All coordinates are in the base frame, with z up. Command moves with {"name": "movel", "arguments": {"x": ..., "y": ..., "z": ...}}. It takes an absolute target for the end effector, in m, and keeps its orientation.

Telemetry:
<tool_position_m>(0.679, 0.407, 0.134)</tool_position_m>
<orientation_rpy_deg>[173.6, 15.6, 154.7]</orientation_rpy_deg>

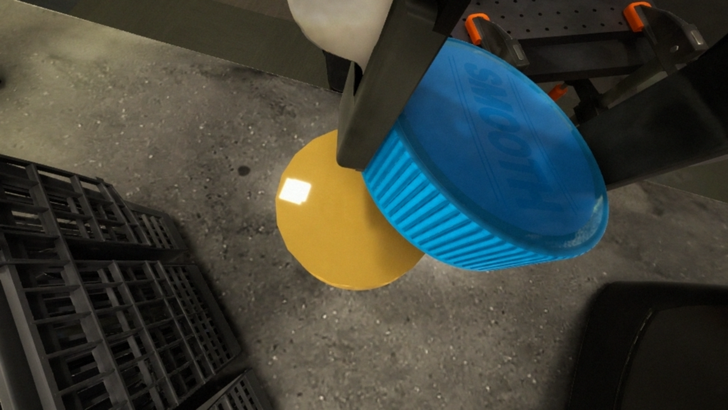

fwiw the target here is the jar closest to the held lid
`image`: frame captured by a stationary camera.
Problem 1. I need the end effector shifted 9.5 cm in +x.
{"name": "movel", "arguments": {"x": 0.774, "y": 0.407, "z": 0.134}}
